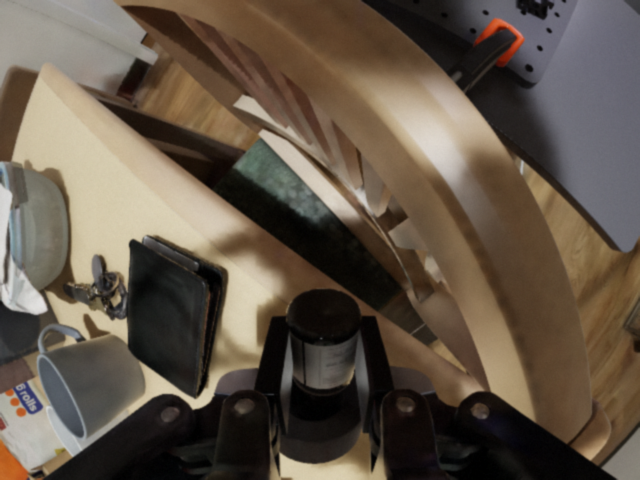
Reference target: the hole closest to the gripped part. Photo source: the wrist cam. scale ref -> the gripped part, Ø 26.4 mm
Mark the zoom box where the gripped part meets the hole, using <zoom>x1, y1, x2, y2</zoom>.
<zoom>200, 260, 420, 480</zoom>
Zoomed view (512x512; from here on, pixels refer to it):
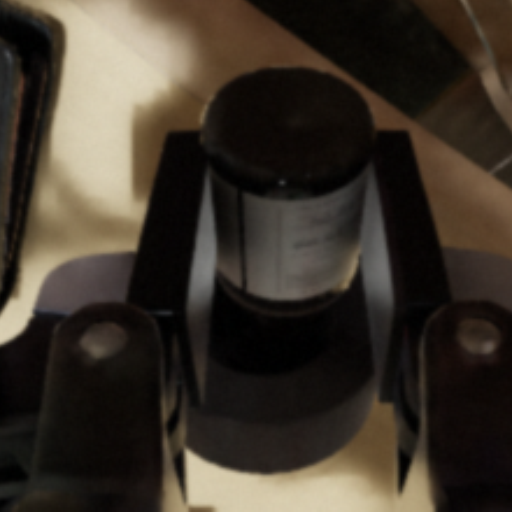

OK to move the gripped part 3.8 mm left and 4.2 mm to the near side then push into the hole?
Not yet. Tilt the gripped part's tail end 4 degrees to the far side, pivoting on its leading end. Then make that move, and push it straight in.
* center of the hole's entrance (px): [263, 315]
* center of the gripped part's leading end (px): [283, 287]
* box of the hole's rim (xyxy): [191, 261, 335, 375]
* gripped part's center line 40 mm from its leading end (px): [287, 144]
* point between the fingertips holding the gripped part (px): [288, 176]
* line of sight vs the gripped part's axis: 33 degrees
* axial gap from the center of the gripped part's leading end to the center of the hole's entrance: 3.8 mm
